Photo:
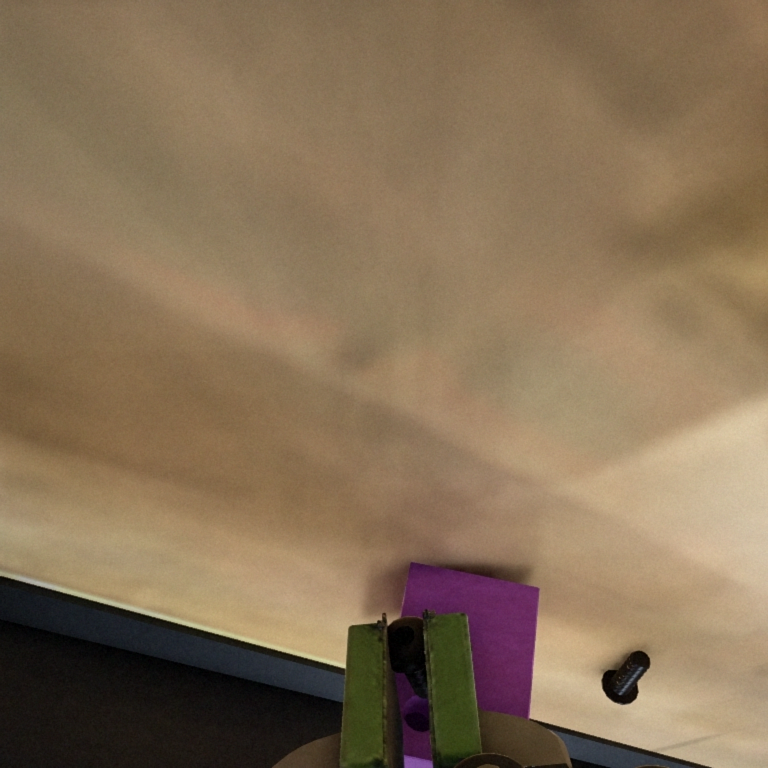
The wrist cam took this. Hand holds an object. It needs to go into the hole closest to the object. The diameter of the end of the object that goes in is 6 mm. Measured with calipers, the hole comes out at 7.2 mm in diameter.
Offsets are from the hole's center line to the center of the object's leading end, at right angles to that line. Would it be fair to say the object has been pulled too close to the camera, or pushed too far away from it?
pushed
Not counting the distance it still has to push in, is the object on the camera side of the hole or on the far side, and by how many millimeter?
On the far side, 2 mm.
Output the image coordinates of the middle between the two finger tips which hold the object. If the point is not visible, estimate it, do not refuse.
(411, 668)
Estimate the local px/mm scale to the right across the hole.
5.1
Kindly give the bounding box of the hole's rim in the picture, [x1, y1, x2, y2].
[403, 694, 439, 731]
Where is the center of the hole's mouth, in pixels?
(421, 713)
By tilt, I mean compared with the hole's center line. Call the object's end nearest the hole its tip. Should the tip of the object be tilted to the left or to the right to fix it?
The tip should be tilted to the left.
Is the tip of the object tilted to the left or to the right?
The tip is tilted to the right.
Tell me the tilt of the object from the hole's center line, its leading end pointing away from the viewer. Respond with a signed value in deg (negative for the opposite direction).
-1
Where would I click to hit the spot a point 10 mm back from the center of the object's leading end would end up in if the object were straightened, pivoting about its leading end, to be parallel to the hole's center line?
(434, 668)
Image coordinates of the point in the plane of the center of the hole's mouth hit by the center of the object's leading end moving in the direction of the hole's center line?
(424, 700)
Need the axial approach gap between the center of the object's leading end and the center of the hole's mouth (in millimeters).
9 mm
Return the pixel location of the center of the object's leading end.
(428, 686)
